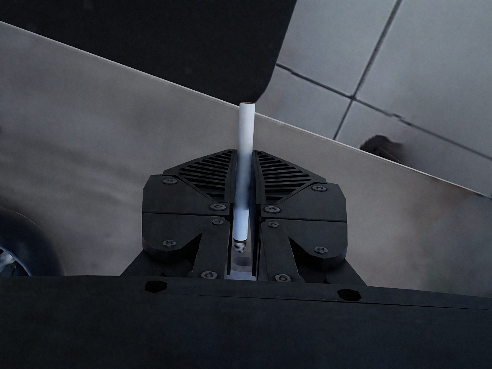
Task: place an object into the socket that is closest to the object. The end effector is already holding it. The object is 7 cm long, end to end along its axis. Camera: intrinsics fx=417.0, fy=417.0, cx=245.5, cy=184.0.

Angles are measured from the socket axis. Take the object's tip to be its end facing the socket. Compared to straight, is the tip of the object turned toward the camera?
No
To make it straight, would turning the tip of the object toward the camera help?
Yes
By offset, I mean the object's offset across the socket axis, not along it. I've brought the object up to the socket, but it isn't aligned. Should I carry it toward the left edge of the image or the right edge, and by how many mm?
The right edge, 2 mm
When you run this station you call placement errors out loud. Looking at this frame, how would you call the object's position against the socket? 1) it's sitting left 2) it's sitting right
1
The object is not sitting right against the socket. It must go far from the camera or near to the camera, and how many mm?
Near to the camera, by 4 mm.
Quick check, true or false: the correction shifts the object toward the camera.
True
